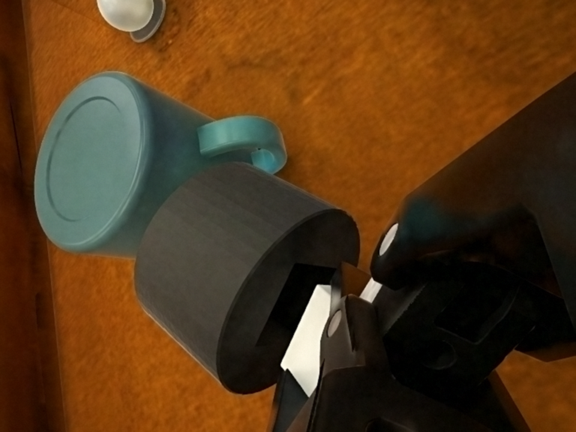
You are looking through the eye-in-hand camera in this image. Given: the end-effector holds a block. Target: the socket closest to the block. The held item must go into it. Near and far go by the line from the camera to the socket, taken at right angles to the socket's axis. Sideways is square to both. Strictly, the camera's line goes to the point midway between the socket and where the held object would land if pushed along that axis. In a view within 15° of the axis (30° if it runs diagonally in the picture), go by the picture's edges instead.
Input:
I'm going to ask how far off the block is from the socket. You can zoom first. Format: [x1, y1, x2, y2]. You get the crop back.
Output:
[210, 200, 400, 390]
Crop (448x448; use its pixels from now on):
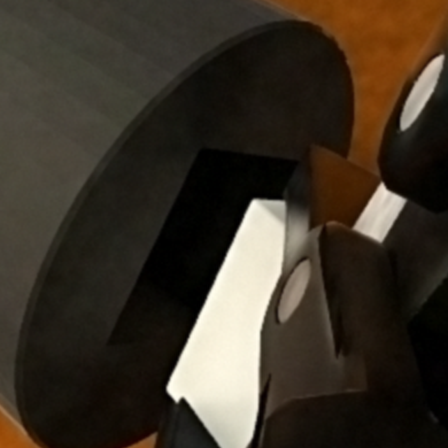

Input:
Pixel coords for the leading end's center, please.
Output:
(283, 294)

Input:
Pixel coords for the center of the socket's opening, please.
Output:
(210, 247)

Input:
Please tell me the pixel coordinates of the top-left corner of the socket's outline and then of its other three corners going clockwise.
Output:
(200, 147), (302, 161), (218, 330), (104, 347)

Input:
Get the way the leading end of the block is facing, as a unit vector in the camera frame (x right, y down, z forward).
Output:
[-0.55, -0.41, 0.72]

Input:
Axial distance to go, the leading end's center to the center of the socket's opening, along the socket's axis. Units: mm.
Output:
11.0 mm

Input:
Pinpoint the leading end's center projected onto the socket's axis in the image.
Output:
(282, 297)

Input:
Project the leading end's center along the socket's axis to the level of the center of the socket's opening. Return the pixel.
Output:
(211, 244)

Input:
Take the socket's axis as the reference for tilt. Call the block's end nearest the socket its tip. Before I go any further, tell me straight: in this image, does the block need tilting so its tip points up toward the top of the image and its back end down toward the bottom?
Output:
No

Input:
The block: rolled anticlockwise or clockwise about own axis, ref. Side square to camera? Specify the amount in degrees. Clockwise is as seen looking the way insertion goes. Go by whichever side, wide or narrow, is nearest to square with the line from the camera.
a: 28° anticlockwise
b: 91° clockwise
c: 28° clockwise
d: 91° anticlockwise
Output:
a

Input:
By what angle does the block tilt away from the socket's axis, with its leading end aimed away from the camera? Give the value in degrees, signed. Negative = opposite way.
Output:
+12

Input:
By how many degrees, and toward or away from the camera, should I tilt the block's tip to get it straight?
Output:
12 degrees, toward the camera.

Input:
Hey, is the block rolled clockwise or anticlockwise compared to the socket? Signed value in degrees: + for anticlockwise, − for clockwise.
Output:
+7

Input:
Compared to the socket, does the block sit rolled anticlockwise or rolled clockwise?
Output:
anticlockwise

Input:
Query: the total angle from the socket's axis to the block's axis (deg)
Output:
14°
